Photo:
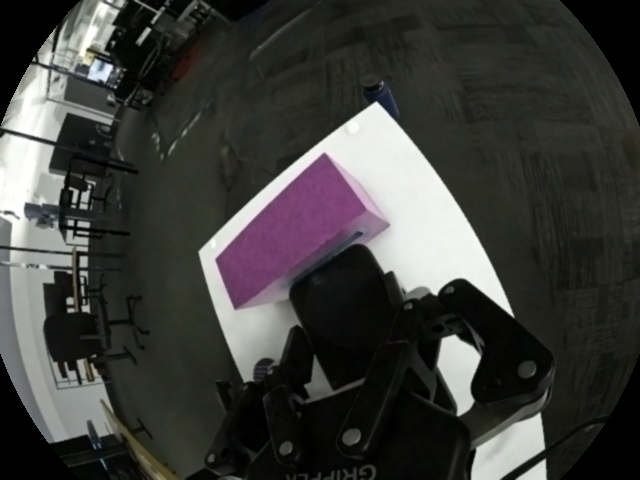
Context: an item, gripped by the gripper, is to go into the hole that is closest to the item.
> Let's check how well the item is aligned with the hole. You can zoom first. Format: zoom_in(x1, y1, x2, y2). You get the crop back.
zoom_in(210, 190, 420, 400)
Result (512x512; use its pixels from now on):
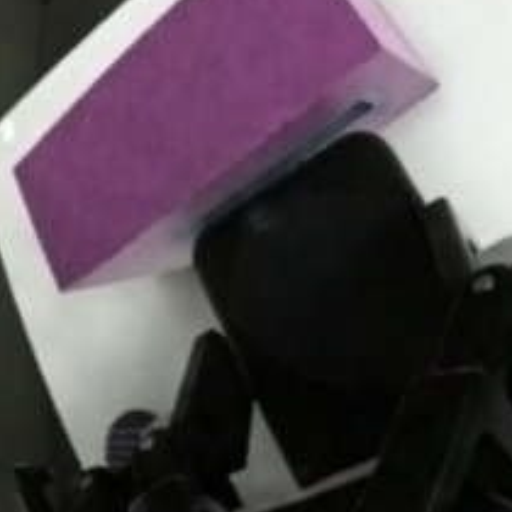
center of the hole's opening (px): (271, 174)
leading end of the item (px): (277, 184)
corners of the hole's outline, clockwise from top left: (175, 236), (360, 99), (376, 105), (201, 232)
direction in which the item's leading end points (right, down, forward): [-0.42, -0.79, 0.44]
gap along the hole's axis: 3.9 mm
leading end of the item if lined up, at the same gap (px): (277, 185)
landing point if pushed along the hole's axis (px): (270, 173)
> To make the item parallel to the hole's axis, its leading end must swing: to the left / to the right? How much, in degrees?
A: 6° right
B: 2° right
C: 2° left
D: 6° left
C
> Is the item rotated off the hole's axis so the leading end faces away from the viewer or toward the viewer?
away
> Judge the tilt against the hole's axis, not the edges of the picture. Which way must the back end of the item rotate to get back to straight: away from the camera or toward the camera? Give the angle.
Away from the camera, 6°
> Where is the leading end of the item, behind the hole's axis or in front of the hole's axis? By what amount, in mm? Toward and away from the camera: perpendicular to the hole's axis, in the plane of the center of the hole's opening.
Unclear from this view: probably between 9.0 mm in front and 3.0 mm behind. A closer look or another angle would help.
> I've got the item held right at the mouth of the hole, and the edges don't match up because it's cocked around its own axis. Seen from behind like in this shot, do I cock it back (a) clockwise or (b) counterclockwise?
b
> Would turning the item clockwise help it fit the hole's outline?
No.
